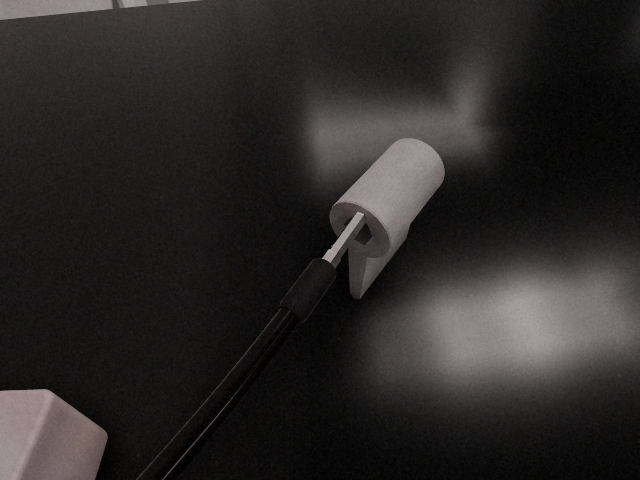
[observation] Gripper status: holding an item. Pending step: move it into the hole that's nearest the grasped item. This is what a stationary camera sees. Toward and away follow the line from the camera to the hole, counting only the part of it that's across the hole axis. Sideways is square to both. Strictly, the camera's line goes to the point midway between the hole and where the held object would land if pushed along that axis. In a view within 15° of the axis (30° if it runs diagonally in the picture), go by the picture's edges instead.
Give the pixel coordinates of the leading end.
[362, 215]

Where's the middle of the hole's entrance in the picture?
[358, 231]

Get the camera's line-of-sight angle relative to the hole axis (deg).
55°

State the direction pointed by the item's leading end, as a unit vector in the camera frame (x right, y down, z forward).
[0.52, -0.65, 0.55]

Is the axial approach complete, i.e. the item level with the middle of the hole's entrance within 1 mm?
yes

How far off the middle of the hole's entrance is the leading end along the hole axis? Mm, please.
0 mm

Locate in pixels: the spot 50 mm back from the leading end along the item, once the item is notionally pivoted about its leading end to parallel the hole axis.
[235, 358]

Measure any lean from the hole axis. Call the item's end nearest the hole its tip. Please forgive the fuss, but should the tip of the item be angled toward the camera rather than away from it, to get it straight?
Yes

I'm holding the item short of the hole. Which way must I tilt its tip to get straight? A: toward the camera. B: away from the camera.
A

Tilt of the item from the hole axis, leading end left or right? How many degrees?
left, 4°

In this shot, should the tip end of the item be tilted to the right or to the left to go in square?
It should be tilted to the right.

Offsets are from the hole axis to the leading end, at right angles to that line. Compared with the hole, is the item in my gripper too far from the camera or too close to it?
It's too close to the camera.

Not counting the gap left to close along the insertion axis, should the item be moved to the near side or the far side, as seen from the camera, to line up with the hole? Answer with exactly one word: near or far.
far
